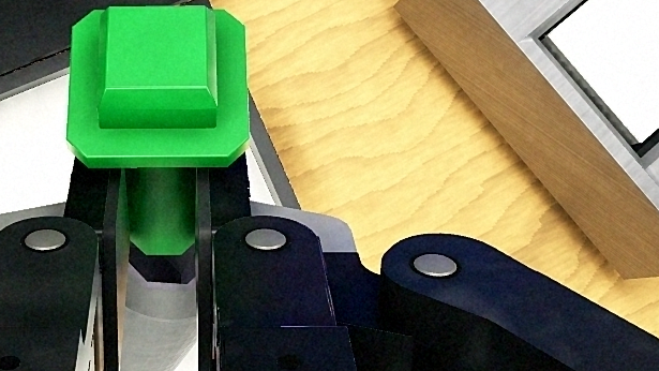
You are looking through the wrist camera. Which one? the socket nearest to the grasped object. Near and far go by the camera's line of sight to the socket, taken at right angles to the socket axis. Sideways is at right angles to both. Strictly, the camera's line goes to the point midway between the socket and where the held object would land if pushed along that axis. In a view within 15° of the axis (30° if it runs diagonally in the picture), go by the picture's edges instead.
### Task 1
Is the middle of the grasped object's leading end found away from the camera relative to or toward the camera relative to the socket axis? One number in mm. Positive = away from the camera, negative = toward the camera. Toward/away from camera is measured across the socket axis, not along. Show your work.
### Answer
Leading end at (163, 218), socket at (167, 236)
Gap along the axis ≈ 13.3 mm
Pushed straight in, it lands at (148, 247)
Its miss has a component of 18.1 px toward the camera
Scale that way ≈ 5.55 px/mm
Offset = 18.1 / 5.55 = 3.3 mm
Answer: -3.3
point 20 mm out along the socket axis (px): (192, 190)
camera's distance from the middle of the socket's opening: 20.7 cm
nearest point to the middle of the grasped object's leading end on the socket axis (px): (183, 207)
